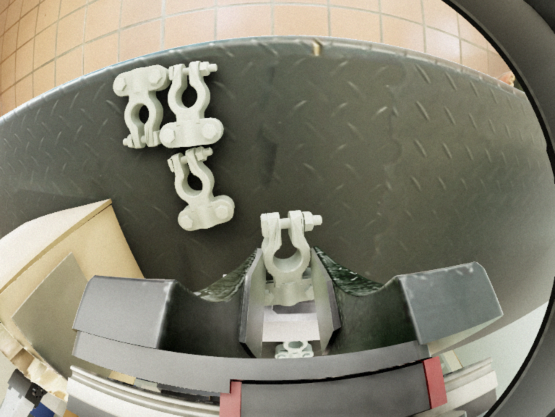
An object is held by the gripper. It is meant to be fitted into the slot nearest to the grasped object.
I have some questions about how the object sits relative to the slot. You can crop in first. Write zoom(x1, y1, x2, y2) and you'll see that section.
zoom(210, 190, 420, 400)
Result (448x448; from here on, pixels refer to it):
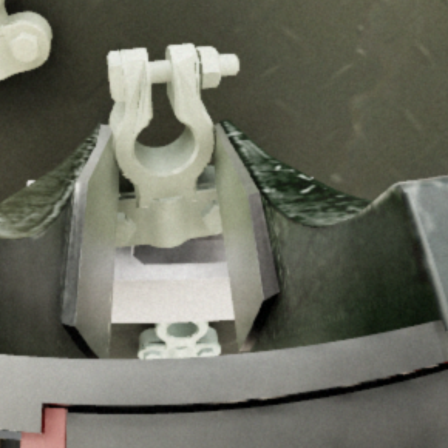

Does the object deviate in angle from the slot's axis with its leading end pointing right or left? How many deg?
right, 8°

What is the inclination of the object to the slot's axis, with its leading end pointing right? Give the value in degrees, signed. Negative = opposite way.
8

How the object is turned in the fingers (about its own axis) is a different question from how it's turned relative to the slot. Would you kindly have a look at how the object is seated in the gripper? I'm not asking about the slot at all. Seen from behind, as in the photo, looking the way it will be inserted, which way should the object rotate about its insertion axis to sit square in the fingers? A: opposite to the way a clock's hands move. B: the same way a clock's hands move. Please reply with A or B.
B

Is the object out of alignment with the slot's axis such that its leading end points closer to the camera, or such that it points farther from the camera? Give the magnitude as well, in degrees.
closer, 17°

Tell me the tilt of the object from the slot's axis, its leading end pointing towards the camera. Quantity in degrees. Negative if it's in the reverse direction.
17

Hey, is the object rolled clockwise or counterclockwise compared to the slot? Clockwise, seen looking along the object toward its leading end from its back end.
counterclockwise

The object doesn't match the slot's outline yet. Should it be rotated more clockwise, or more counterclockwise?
It should be rotated more clockwise.

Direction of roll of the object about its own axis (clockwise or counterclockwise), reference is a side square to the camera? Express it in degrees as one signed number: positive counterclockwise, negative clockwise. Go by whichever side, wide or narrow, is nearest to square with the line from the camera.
7

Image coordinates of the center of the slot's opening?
(206, 238)

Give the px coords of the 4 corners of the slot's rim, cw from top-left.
(131, 216), (274, 212), (283, 258), (132, 264)

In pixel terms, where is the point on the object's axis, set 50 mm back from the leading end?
(159, 90)

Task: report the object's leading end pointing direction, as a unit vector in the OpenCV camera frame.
[0.05, 0.94, 0.34]

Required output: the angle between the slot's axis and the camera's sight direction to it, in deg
31°

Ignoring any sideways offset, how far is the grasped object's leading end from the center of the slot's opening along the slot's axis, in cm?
0.5 cm

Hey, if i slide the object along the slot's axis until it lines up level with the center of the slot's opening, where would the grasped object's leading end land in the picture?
(164, 238)

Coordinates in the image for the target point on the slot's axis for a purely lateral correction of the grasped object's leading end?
(208, 231)
